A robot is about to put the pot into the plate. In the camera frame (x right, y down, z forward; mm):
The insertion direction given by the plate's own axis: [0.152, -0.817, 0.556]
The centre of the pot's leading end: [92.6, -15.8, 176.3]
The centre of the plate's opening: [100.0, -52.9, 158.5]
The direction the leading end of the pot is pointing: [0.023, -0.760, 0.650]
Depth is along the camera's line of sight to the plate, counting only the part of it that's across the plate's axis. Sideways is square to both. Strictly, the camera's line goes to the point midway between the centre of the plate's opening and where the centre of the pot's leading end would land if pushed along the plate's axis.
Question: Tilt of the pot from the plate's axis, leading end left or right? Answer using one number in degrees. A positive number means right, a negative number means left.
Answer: -10
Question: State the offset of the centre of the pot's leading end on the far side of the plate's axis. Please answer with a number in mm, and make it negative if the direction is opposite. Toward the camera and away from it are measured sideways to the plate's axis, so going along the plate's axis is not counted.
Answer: 27.7
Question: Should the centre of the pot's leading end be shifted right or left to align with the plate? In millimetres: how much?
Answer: right, 22.7 mm
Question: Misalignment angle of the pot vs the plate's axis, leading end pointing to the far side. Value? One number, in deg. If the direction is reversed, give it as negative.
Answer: 1
